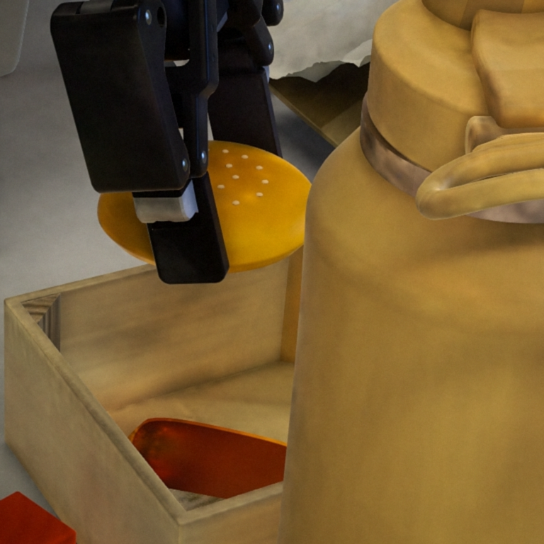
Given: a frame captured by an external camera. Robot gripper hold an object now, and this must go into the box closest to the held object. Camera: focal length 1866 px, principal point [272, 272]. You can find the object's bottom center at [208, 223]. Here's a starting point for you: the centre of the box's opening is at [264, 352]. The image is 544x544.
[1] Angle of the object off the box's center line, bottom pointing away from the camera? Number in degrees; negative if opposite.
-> -0.3
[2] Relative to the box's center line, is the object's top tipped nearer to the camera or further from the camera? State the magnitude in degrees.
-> 0.3 degrees further
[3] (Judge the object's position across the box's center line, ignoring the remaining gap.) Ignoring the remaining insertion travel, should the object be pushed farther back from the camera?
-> No.
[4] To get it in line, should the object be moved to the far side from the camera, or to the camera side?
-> To the camera side, 26.7 mm.
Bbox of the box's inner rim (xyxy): [17, 226, 523, 511]
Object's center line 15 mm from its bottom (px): [210, 184]
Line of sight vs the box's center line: 55.4 degrees
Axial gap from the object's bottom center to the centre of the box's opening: 32.5 mm
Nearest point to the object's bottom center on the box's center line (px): [270, 269]
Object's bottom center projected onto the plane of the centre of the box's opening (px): [204, 304]
